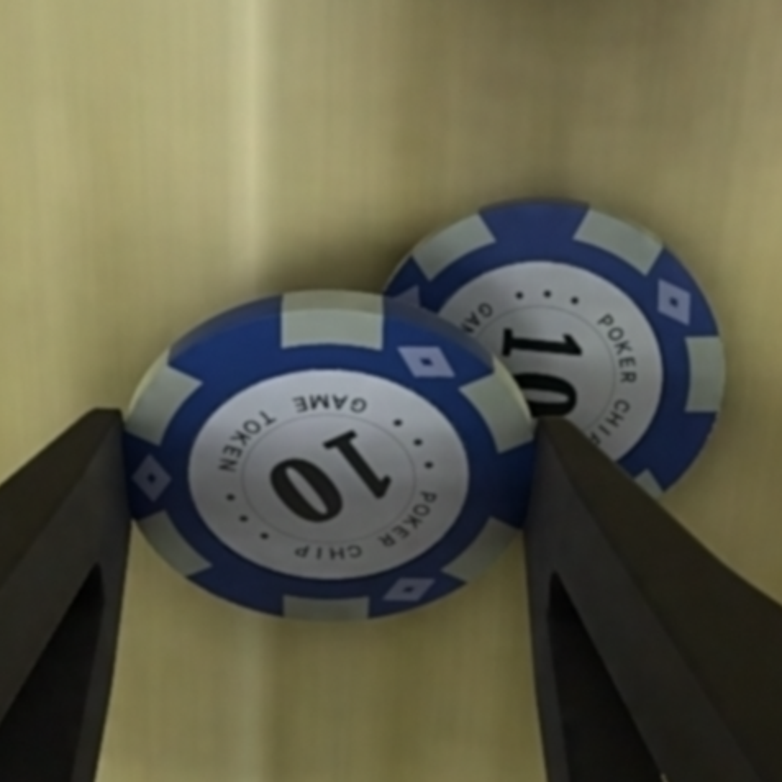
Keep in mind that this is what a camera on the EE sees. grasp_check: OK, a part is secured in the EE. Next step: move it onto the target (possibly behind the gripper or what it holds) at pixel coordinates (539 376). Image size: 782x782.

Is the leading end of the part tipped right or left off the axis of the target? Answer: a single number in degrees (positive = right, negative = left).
-13

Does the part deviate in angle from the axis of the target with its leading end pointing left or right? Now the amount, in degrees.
left, 13°

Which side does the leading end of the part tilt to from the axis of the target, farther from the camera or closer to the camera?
closer

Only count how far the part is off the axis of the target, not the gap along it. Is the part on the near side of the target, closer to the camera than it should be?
No

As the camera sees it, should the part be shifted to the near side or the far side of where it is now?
the near side

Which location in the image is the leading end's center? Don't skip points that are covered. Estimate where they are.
[329, 459]

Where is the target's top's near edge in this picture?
[592, 208]

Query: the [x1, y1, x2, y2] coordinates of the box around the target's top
[363, 203, 724, 534]

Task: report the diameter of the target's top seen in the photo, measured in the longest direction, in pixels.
361 px

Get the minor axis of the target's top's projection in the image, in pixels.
325 px

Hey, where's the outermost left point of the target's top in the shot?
[367, 326]

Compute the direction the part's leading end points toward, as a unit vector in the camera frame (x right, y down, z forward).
[0.00, -0.56, 0.83]

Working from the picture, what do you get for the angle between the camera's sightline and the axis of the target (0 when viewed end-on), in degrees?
23°

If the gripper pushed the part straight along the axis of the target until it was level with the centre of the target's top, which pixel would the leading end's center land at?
[369, 372]

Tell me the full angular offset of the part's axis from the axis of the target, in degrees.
18°
